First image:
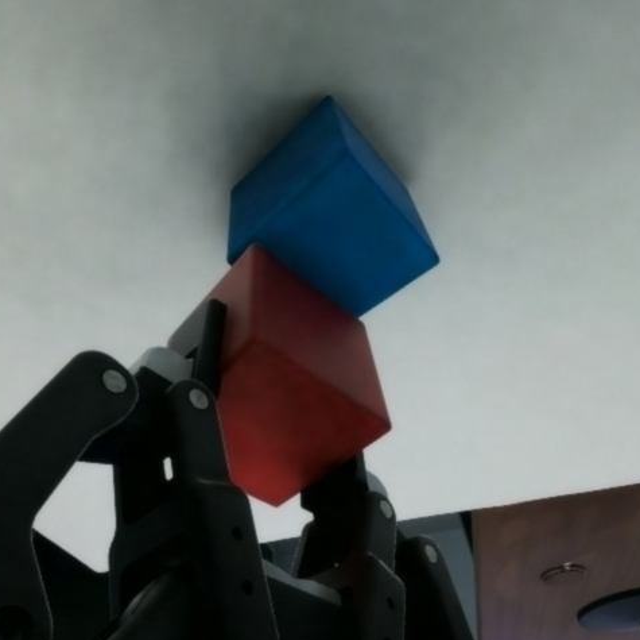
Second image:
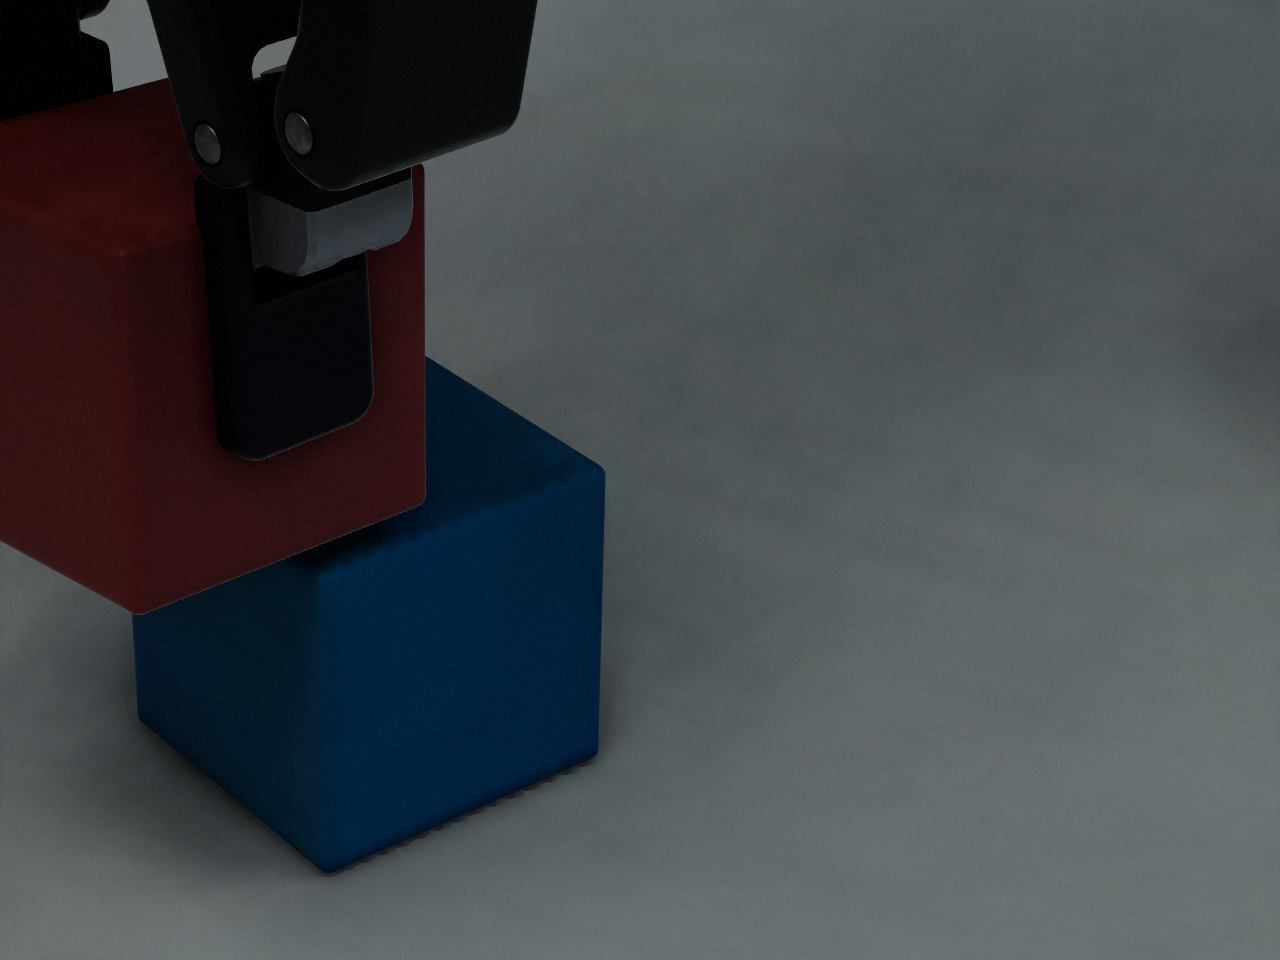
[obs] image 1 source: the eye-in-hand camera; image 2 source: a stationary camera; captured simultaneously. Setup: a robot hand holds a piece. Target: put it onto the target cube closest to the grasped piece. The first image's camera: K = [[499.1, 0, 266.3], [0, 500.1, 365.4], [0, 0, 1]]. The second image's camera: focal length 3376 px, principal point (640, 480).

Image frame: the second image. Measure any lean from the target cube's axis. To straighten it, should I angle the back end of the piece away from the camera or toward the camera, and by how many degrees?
Toward the camera, 5 degrees
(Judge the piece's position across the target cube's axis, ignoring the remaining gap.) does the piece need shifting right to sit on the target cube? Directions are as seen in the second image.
yes
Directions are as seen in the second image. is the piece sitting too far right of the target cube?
no
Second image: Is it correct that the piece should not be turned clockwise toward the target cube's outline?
No
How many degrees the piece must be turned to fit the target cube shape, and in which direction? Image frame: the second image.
6° clockwise
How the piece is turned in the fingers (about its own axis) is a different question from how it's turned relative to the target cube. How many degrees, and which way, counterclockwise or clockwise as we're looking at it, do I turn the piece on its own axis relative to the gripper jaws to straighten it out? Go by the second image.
2 degrees clockwise
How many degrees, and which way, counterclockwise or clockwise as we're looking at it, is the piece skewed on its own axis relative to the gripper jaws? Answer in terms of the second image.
2 degrees counterclockwise
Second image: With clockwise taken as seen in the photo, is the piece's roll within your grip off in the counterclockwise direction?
Yes
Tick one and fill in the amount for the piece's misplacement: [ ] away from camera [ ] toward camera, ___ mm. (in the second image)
Toward camera, 20.2 mm
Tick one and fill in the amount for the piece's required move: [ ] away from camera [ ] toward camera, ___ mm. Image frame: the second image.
Away from camera, 20.2 mm
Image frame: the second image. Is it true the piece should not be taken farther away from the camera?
No
